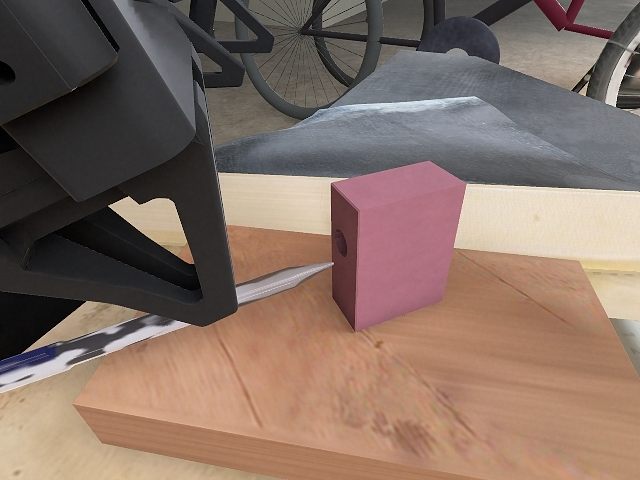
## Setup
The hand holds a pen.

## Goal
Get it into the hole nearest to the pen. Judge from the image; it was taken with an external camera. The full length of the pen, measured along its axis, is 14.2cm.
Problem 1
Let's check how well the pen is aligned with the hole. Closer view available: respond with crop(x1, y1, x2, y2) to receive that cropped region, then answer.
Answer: crop(250, 200, 380, 330)
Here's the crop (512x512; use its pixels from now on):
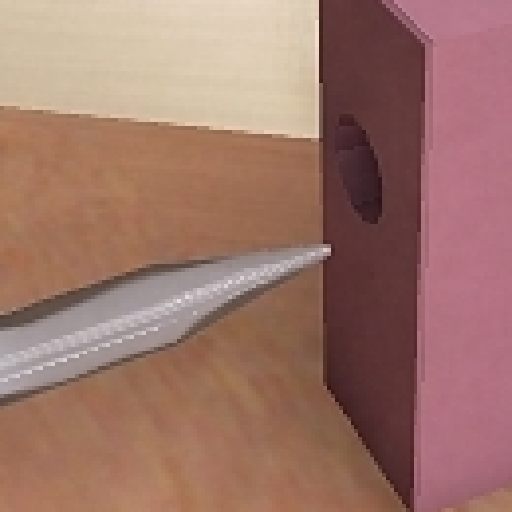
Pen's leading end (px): (329, 248)
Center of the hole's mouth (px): (358, 169)
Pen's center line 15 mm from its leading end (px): (174, 301)
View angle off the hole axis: 69°
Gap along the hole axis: 0.47 cm
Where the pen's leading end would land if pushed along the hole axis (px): (375, 235)
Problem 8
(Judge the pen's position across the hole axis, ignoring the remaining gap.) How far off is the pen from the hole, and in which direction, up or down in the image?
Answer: 6.3 mm down
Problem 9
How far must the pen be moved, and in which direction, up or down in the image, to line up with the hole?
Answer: 6.3 mm up
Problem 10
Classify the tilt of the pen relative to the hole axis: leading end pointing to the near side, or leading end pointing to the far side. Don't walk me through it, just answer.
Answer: Near side
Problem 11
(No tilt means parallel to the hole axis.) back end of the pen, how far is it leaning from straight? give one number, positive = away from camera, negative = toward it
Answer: +14°
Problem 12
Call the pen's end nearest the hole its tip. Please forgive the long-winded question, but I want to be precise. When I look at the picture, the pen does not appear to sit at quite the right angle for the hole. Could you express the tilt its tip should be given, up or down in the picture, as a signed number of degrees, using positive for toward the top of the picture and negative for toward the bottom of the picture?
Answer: -3°
